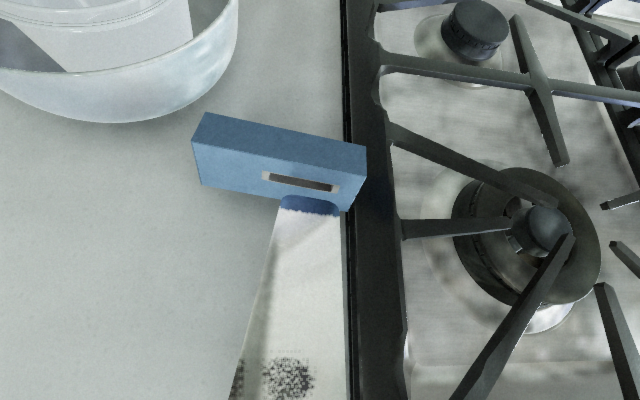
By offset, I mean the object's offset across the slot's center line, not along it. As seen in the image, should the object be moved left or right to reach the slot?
Left
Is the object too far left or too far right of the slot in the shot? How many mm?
Right, 6.7 mm
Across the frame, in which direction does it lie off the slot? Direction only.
right
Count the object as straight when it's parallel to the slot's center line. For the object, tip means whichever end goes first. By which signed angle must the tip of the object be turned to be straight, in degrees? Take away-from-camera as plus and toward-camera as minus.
-16.2°
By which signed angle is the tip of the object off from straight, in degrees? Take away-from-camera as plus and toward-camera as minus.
+16.2°
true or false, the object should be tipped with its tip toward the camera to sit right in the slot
true
